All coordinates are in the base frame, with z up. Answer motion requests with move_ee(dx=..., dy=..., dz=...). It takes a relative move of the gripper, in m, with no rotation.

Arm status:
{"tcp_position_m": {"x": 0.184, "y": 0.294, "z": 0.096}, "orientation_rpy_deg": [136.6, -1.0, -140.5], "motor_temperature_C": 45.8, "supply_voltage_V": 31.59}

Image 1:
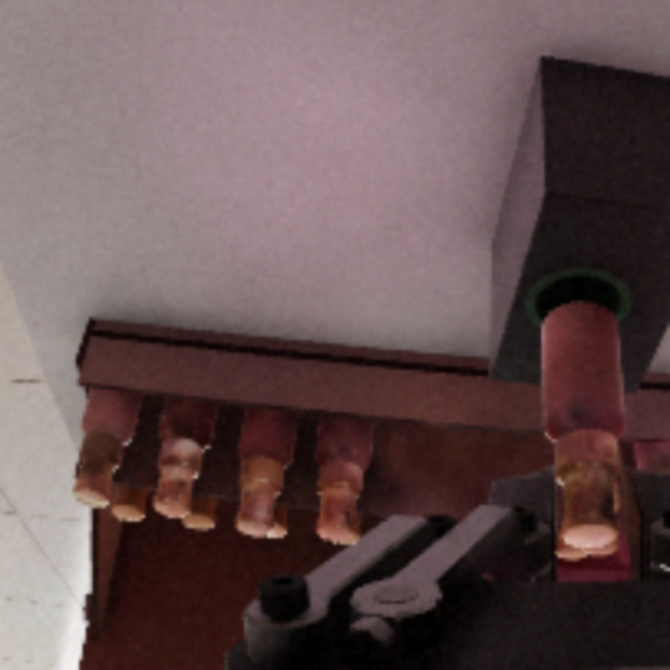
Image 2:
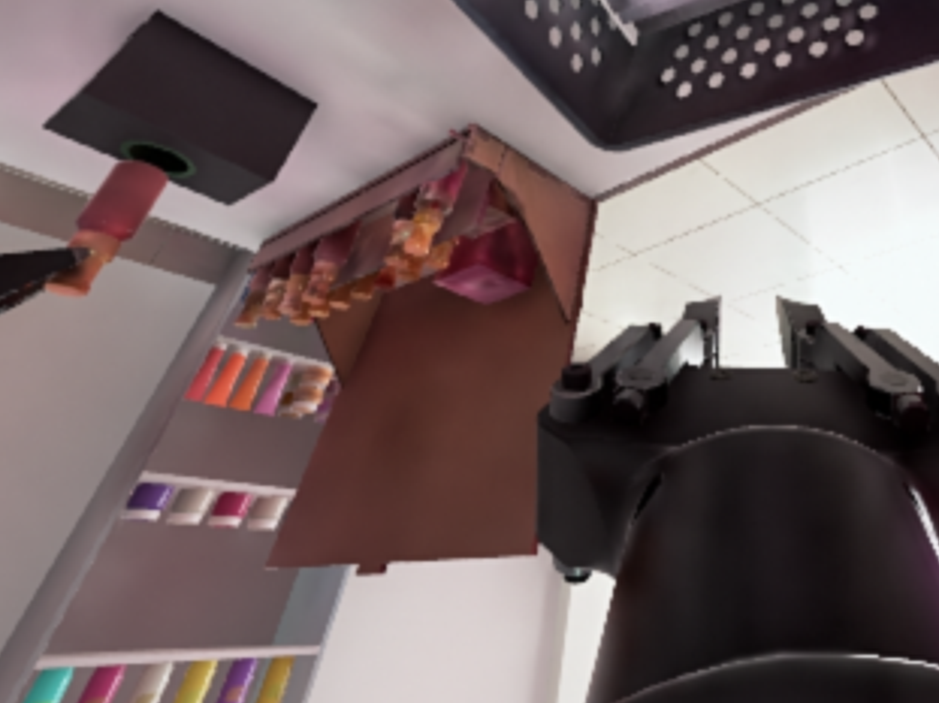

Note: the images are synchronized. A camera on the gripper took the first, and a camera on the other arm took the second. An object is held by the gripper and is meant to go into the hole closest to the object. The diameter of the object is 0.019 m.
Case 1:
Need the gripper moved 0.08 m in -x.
move_ee(dx=-0.080, dy=0.000, dz=0.000)
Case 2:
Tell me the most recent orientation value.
[136.6, -1.0, -140.5]
